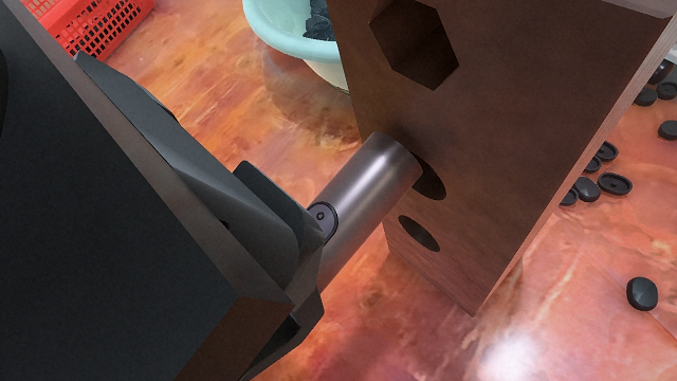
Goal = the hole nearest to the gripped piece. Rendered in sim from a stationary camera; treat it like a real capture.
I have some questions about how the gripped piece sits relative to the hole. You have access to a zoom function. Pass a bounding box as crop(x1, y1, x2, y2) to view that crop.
crop(250, 10, 510, 270)
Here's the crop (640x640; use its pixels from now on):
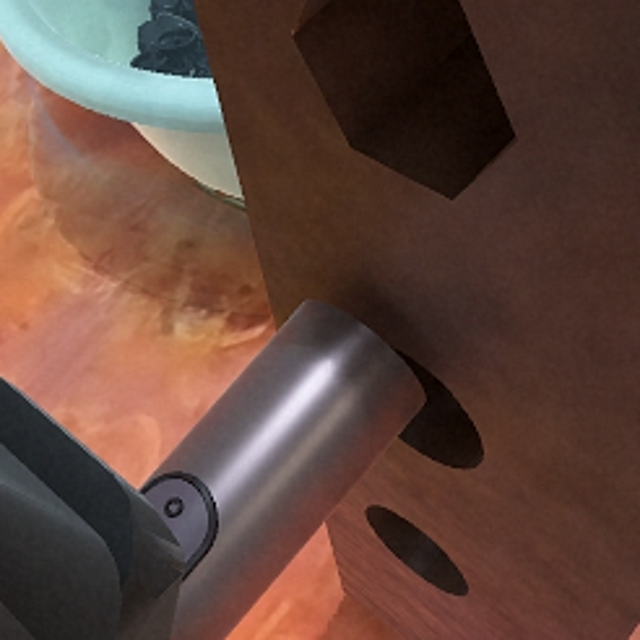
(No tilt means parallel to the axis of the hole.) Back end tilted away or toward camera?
away
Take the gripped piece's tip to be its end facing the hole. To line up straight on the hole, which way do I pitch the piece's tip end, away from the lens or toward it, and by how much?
Away from the lens, 6°
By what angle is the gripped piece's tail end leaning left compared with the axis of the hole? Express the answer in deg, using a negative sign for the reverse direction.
-3
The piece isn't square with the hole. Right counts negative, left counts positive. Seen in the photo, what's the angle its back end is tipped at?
-3°
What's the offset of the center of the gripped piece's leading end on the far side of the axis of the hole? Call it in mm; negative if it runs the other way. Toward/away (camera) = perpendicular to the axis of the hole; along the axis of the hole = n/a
-11.9
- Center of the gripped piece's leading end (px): (361, 354)
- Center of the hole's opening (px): (409, 405)
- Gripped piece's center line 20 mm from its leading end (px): (271, 459)
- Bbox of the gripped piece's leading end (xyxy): [301, 299, 425, 407]
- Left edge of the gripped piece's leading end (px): (301, 304)
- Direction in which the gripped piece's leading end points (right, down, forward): [0.65, -0.75, 0.12]
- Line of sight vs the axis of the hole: 68°
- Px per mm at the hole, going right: 6.5
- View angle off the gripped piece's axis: 73°
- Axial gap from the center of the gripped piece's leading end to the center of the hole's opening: 4.1 mm
